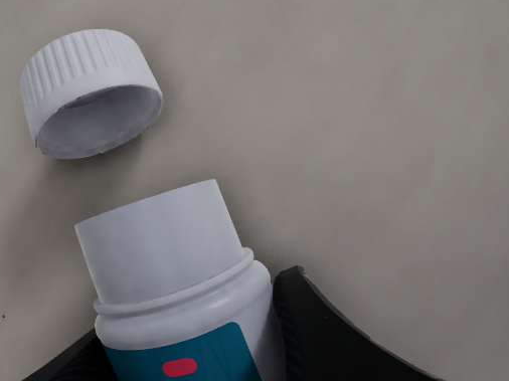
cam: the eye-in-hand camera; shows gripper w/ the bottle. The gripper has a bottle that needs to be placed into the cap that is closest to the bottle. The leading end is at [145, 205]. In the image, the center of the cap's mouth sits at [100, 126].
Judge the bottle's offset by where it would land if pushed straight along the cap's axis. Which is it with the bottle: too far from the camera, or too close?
Too close to the camera, 9 mm.
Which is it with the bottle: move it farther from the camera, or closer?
Move it farther from the camera, 9 mm.
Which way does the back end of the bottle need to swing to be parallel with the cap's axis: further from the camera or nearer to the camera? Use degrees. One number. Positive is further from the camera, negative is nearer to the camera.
-6.4
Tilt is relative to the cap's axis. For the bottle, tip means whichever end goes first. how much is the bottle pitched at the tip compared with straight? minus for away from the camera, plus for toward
+6.4°
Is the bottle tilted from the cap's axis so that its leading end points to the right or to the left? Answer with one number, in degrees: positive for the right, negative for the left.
4.7
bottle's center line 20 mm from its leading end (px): [179, 295]
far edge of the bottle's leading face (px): [147, 209]
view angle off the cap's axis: 64.3°
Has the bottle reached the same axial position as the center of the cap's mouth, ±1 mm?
no
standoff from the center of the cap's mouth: 25 mm
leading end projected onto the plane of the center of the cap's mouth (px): [104, 107]
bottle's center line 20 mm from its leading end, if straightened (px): [187, 293]
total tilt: 8.0°
